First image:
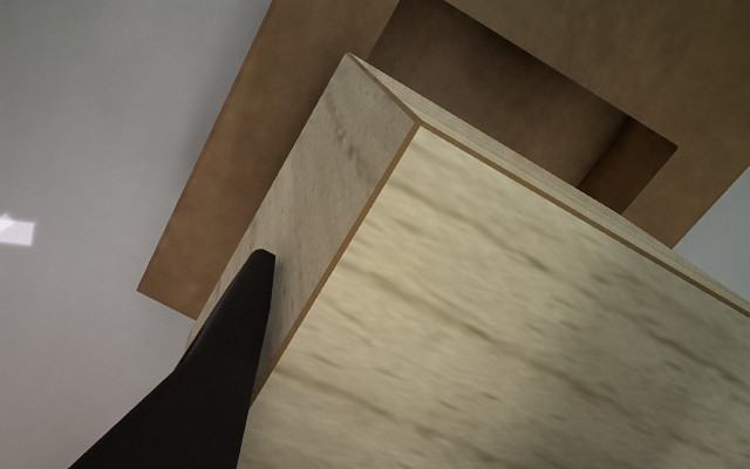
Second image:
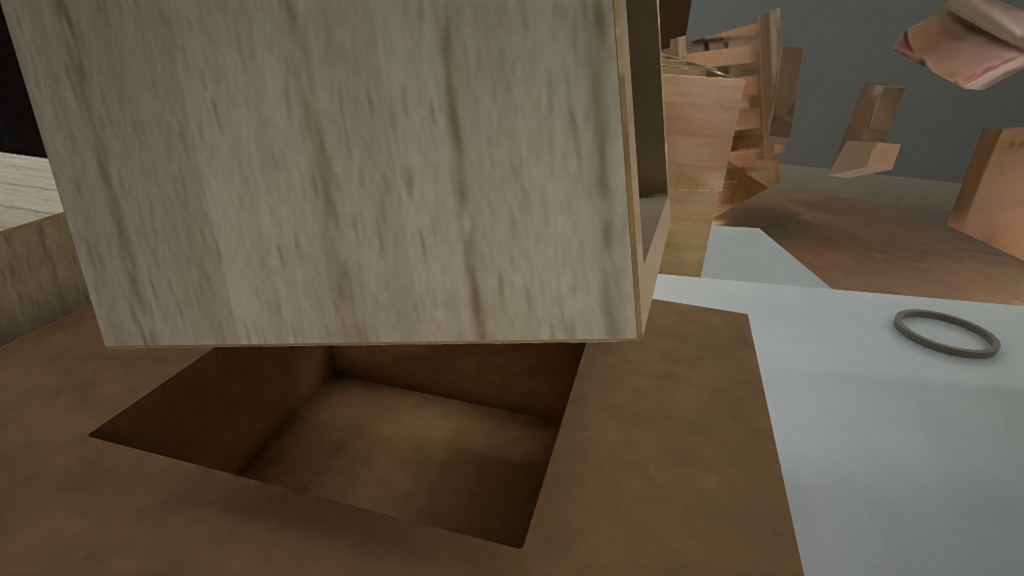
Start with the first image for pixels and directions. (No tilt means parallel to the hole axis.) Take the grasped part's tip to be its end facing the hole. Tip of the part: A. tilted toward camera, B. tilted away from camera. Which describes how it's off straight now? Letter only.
B
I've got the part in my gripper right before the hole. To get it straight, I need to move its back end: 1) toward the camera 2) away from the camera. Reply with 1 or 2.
2
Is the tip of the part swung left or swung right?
It's swung left.
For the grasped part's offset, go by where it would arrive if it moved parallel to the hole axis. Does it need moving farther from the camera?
No.
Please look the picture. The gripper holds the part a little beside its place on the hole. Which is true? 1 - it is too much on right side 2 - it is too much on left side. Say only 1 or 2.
2
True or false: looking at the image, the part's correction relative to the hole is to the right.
True
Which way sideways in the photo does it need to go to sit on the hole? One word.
right
